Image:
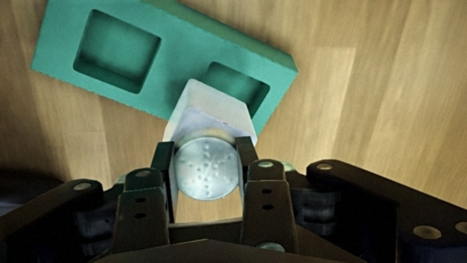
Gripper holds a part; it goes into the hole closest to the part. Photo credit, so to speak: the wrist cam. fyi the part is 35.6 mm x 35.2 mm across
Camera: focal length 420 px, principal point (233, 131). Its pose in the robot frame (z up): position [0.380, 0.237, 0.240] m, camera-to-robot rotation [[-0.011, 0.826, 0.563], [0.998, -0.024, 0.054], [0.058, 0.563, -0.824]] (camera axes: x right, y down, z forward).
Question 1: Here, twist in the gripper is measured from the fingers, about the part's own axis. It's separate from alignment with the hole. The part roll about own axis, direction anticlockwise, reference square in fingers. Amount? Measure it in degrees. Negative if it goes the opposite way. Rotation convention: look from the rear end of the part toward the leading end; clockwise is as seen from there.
-29.9
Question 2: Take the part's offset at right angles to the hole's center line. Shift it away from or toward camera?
Toward
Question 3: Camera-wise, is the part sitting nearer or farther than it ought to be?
farther
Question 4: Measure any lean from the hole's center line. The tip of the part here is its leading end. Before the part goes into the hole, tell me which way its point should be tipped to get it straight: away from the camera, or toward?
Toward
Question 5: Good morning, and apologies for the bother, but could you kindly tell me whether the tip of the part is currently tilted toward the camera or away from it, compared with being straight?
Away
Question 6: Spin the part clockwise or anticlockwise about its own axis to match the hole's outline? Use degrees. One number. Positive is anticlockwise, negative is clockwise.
1.1
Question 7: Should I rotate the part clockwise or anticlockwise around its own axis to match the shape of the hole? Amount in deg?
1.1 deg anticlockwise
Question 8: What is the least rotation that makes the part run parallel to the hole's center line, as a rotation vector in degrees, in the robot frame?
[1, 13, 0]
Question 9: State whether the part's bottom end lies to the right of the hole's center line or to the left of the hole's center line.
Left
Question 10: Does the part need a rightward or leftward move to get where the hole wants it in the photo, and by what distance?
Rightward, 13 mm
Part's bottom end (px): (205, 117)
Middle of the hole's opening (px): (227, 99)
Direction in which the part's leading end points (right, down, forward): [-0.07, -0.37, 0.93]
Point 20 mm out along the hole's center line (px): (229, 118)
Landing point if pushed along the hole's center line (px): (205, 103)
